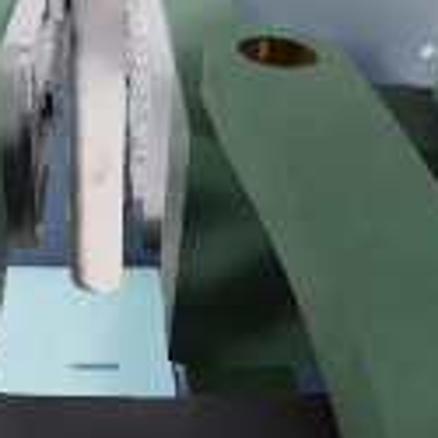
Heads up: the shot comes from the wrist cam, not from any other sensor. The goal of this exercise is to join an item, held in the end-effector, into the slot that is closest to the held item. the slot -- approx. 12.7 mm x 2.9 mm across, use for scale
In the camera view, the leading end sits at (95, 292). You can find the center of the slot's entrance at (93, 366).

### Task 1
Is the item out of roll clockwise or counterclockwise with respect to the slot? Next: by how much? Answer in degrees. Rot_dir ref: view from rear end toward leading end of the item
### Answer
Unclear from this view: somewhere between 17° clockwise and 12° counterclockwise. A closer look or another angle would help.
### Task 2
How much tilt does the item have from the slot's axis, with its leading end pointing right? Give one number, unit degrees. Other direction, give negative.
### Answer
0
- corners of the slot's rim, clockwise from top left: (68, 362), (118, 362), (118, 369), (68, 369)
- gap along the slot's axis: 25.2 mm
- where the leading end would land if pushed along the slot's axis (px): (95, 375)
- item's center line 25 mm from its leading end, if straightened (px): (95, 193)
